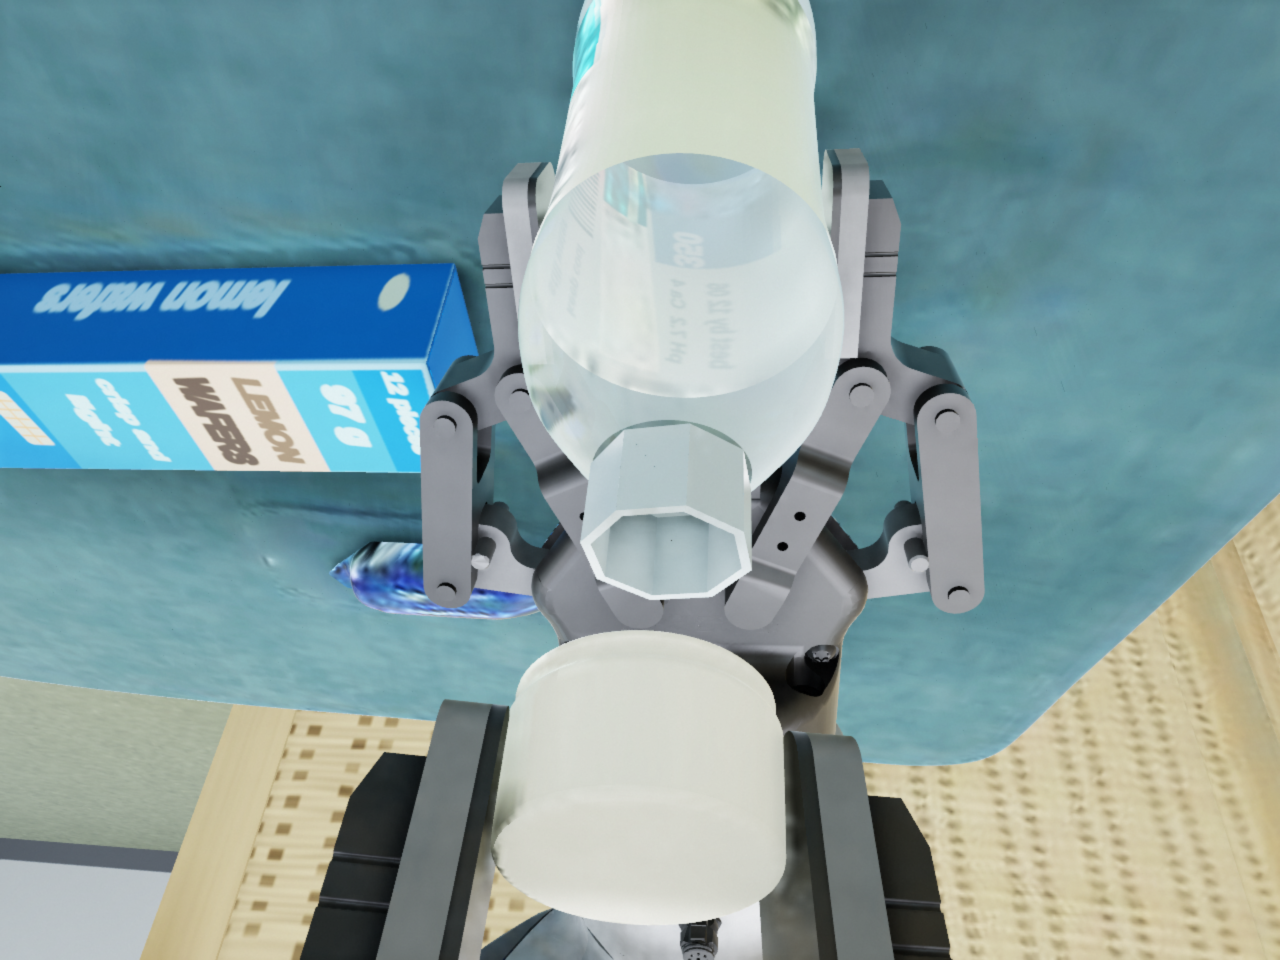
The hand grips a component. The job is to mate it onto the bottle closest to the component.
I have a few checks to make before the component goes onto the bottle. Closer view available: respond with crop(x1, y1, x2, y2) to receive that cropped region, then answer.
crop(230, 210, 980, 960)
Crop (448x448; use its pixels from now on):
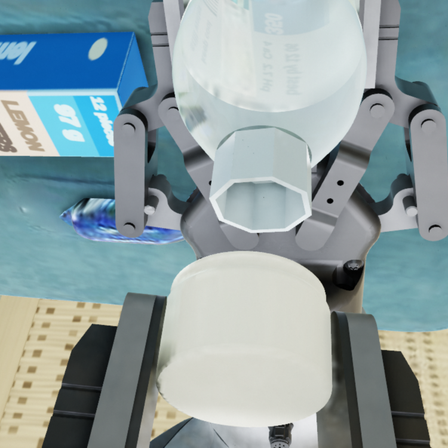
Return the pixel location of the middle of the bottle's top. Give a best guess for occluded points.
(260, 207)
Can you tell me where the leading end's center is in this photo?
(248, 297)
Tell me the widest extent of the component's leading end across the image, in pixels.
155 px
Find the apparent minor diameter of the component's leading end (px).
86 px
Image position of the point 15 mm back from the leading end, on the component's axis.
(244, 372)
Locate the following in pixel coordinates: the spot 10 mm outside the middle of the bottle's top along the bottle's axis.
(259, 242)
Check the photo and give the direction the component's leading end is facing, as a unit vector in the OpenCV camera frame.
[0.05, -0.68, 0.73]
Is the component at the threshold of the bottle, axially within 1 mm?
No
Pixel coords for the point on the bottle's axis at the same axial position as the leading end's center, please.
(254, 323)
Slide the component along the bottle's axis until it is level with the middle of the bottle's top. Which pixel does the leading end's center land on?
(255, 176)
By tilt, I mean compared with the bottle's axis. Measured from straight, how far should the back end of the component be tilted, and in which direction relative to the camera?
8°, away from the camera
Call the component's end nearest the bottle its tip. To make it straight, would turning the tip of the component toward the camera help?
Yes
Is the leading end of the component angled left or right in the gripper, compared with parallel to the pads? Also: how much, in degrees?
0°
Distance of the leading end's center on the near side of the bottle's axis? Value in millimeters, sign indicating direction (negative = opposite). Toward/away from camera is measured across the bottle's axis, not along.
12.5
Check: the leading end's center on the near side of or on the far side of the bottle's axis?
Near side
